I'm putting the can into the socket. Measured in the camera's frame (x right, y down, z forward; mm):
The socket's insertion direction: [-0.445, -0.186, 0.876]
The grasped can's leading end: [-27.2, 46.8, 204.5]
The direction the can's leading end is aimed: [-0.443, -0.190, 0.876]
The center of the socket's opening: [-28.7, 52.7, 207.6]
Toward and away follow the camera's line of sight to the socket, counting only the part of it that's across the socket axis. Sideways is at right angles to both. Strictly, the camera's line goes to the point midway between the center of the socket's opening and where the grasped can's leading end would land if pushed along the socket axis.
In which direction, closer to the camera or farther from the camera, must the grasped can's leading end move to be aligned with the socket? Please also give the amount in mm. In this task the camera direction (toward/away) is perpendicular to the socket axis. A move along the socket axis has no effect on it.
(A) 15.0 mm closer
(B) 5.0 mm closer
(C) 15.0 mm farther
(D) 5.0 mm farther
D

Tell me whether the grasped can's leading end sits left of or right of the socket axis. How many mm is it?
Right, 4.0 mm

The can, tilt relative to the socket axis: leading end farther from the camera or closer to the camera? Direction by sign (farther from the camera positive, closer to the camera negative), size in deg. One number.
0

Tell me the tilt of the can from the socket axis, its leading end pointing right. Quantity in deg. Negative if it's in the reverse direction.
0
